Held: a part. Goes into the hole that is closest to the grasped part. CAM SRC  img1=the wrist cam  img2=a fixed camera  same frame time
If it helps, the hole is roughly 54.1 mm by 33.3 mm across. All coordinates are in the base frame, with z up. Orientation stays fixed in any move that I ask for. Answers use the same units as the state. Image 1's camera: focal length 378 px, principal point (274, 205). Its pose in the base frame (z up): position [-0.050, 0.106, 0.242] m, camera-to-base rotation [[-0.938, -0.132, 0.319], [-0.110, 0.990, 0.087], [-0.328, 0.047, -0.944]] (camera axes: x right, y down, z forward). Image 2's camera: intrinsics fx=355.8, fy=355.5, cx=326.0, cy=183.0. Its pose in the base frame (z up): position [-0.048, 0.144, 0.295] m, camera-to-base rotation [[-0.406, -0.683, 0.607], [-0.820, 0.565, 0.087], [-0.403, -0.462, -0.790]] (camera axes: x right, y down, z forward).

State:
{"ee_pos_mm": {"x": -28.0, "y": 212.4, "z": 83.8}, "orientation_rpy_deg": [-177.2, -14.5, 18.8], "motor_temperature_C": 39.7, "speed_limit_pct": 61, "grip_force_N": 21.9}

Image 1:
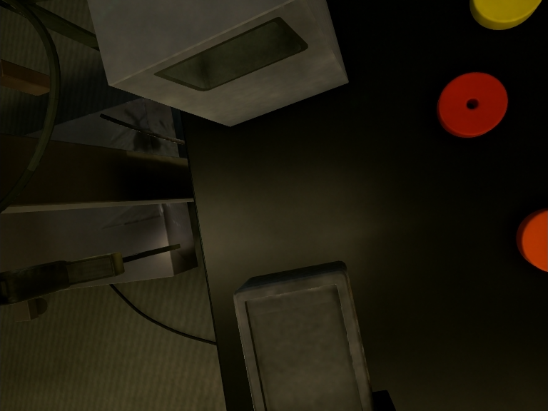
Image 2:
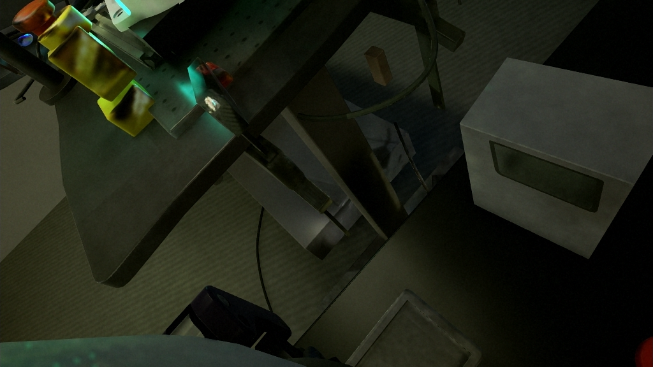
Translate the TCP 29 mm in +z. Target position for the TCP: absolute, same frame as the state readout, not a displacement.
{"x": -28.0, "y": 212.4, "z": 112.8}
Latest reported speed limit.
61%
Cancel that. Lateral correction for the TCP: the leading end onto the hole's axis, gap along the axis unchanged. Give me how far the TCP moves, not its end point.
{"x": -2.6, "y": -1.1, "z": 8.2}
